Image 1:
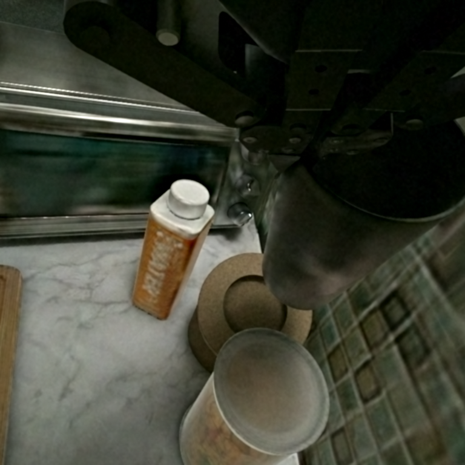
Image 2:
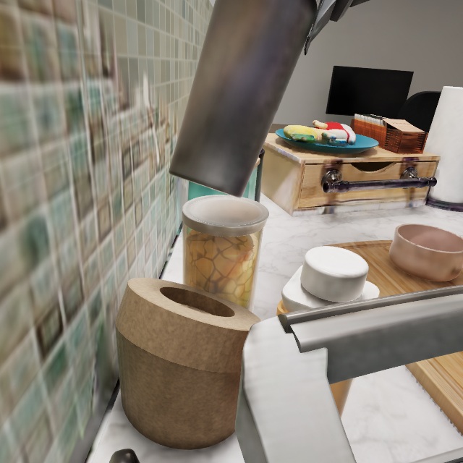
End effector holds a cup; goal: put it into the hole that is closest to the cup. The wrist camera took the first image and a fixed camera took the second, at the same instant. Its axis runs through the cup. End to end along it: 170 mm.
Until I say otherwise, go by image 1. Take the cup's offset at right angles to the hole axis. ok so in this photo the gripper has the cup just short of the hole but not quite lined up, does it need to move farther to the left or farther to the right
farther to the left
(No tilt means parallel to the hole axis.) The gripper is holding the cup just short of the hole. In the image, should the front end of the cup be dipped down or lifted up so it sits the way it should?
up
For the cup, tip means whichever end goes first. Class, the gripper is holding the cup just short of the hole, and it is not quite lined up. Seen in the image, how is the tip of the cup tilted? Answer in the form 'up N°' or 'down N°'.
down 5°
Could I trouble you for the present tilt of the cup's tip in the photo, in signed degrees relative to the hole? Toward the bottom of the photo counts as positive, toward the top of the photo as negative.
+5°
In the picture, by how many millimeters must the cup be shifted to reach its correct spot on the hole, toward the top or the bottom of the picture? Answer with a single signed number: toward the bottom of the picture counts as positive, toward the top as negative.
+13.2 mm
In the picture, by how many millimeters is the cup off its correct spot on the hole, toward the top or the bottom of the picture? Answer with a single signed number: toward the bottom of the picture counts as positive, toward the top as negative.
-13.2 mm
